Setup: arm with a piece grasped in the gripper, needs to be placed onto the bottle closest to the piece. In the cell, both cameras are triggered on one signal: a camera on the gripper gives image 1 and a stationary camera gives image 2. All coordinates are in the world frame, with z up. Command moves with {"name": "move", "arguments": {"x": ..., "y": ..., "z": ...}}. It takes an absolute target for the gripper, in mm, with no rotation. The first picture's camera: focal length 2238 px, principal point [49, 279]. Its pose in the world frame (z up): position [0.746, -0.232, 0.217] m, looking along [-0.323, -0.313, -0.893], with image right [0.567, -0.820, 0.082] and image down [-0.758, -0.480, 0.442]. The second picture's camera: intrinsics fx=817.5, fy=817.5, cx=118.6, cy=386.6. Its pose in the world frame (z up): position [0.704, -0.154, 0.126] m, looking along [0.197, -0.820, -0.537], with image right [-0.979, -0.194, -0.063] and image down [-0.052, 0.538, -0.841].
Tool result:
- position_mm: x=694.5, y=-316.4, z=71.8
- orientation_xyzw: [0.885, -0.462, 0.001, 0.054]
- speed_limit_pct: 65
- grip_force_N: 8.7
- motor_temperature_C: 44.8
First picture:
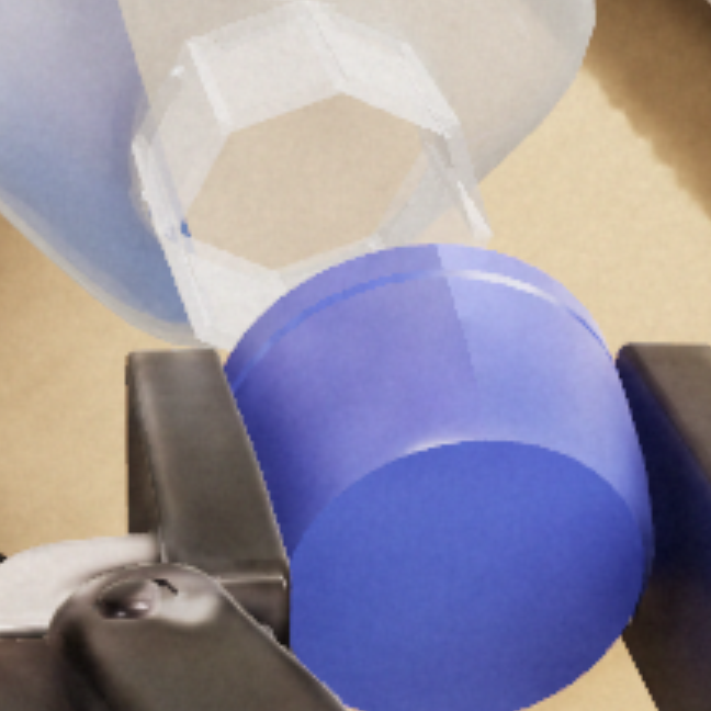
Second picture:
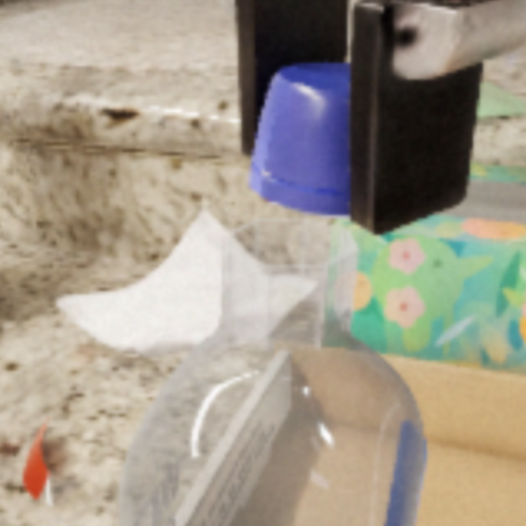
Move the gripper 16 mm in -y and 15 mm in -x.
{"name": "move", "arguments": {"x": 679.5, "y": -332.4, "z": 71.8}}
